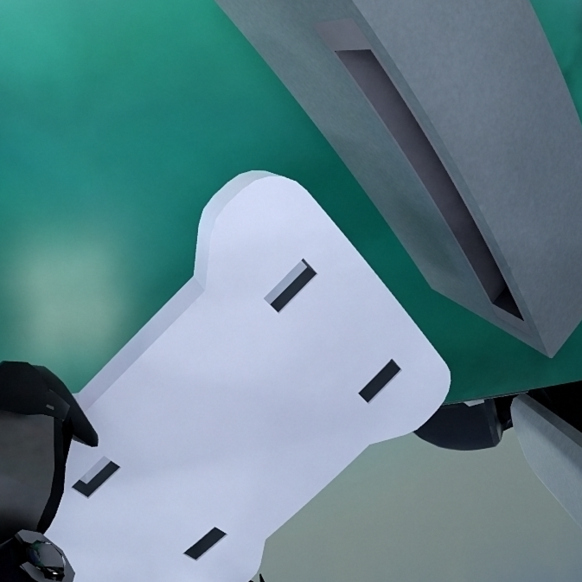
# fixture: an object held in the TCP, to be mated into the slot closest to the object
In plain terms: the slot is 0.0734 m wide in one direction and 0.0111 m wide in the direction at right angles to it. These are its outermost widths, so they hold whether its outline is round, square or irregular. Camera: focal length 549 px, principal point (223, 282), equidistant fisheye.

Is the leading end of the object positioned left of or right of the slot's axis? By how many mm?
0.3 mm left
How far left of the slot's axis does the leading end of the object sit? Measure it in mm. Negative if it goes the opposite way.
0.3
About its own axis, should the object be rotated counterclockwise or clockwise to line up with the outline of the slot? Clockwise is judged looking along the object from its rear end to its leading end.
Clockwise
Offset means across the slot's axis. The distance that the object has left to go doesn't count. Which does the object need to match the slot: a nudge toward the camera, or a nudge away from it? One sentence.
It needs a nudge toward the camera.
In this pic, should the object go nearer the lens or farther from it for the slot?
Nearer
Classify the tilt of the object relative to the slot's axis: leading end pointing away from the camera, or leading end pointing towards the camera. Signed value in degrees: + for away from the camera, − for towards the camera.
-1
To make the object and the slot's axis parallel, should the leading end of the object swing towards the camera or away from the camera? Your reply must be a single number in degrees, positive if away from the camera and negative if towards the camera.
1
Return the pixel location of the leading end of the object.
(375, 281)
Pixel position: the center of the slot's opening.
(449, 203)
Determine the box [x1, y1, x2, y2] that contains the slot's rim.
[334, 49, 524, 321]
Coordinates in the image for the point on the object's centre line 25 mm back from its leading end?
(291, 367)
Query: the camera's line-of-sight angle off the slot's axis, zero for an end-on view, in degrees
68
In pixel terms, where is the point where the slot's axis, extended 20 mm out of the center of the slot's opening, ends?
(382, 275)
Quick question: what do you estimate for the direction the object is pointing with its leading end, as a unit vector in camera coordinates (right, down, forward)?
[0.70, -0.71, -0.03]
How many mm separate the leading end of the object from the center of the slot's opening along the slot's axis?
19.8 mm
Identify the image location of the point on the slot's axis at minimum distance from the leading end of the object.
(383, 274)
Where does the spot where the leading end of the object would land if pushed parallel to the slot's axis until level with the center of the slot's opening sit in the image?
(436, 215)
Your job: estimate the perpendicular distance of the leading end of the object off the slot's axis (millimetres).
10.3
